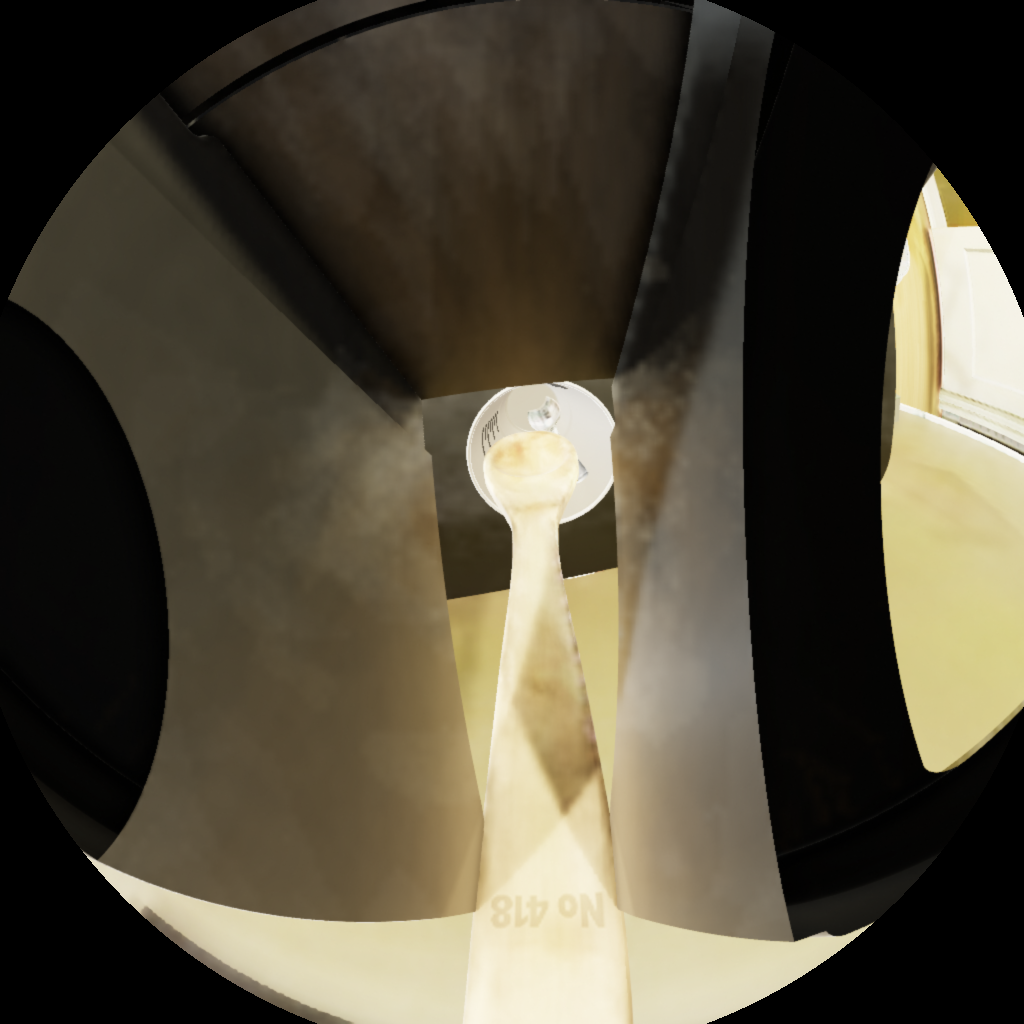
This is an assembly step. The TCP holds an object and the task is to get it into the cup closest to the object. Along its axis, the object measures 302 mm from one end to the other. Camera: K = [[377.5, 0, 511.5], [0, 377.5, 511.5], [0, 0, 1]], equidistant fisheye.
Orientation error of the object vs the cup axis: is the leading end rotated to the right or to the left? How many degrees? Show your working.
Leading end at (528, 436)
50 mm back along its center line: (529, 465)
If it were straight, that would be at (531, 462)
The difference has a component of 2.6 px to the left
At about 2.16 px/mm, that's 2.6 / 2.16 = 1.2 mm
Its tail end leans asin(1.2 / 50) = 1° that way, so its leading end points to the right
Final answer: 1 deg right
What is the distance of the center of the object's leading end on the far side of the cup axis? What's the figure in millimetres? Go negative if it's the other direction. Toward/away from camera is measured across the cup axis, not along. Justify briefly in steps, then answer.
Leading end at (528, 436), cup at (544, 456)
Gap along the axis ≈ 9.0 mm
Pushed straight in, it lands at (527, 432)
Its miss has a component of 27.1 px nearer to the camera
Scale that way ≈ 1.55 px/mm
Offset = 27.1 / 1.55 = 17.5 mm
Final answer: -17.5
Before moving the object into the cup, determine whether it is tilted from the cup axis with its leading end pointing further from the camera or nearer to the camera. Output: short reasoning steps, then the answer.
If it were straight, the object would be seen about 14° from end-on
It's seen about 16° from end-on
Its tail end leans 16 - 14 = 2° further from the camera, so its leading end points nearer to the camera
Final answer: Nearer
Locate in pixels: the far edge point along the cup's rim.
(557, 522)
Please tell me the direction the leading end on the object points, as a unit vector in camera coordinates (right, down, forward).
[0.02, -0.46, 0.89]
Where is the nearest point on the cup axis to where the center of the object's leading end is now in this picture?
(545, 461)
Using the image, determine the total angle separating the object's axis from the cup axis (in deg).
2
